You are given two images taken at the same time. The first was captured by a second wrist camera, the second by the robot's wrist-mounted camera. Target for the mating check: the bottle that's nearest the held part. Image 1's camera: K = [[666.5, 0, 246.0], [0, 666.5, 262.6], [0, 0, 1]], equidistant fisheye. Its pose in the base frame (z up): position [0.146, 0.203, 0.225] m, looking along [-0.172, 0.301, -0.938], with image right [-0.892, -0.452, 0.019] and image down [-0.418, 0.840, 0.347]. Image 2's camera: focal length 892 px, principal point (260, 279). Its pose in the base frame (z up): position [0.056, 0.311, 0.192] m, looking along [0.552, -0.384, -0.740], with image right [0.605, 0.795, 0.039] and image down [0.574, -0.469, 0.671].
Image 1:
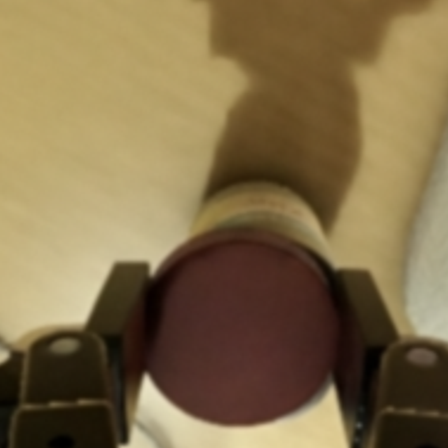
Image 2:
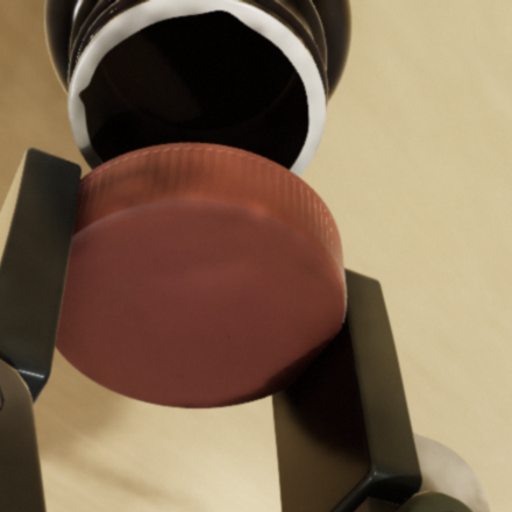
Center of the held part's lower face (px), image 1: (238, 320)
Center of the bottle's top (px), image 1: (266, 363)
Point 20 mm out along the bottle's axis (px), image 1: (270, 409)
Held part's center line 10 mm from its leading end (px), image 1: (238, 339)
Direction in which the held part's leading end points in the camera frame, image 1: [-0.02, -0.30, 0.95]
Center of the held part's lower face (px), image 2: (196, 261)
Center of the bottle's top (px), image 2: (198, 118)
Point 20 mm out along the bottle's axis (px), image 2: (195, 209)
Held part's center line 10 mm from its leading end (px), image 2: (193, 312)
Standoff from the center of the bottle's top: 10 mm
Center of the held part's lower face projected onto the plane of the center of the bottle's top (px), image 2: (197, 218)
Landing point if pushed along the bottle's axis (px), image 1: (238, 302)

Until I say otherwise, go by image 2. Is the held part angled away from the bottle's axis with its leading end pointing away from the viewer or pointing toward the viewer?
Toward

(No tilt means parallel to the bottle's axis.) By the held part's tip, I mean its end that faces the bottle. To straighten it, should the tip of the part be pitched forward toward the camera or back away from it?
The tip should be pitched back away from the camera.

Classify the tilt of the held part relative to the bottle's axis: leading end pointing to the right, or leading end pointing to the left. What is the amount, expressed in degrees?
1° right

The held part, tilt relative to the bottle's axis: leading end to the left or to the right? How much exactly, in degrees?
1° right

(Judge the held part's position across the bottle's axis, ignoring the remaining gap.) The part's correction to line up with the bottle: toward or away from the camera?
Toward

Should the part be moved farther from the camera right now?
No

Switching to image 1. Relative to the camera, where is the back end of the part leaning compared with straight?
Toward the camera

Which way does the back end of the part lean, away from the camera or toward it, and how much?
Toward the camera, 3 degrees.
